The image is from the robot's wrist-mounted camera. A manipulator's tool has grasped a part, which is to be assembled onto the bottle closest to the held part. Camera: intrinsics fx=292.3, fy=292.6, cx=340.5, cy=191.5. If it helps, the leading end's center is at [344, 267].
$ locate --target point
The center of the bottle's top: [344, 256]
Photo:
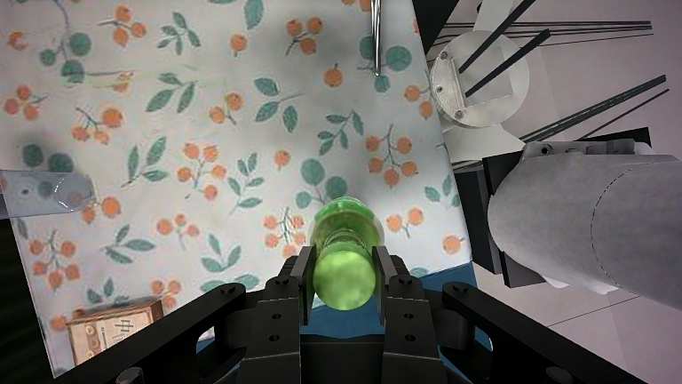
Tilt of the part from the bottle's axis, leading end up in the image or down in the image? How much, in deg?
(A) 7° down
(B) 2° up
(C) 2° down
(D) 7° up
D

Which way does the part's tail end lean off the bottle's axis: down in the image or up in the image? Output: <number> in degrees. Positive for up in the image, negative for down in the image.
-7

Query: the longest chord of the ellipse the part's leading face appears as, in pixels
58

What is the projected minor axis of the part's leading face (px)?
56

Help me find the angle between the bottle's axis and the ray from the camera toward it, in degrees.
13

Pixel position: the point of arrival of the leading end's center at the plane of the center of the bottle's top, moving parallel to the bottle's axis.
[344, 256]

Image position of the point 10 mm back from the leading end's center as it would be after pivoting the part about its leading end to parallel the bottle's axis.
[344, 272]

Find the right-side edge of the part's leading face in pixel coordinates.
[373, 267]

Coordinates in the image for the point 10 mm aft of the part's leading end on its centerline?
[344, 275]

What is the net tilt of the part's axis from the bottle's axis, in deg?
7

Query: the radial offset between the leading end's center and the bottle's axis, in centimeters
0.02
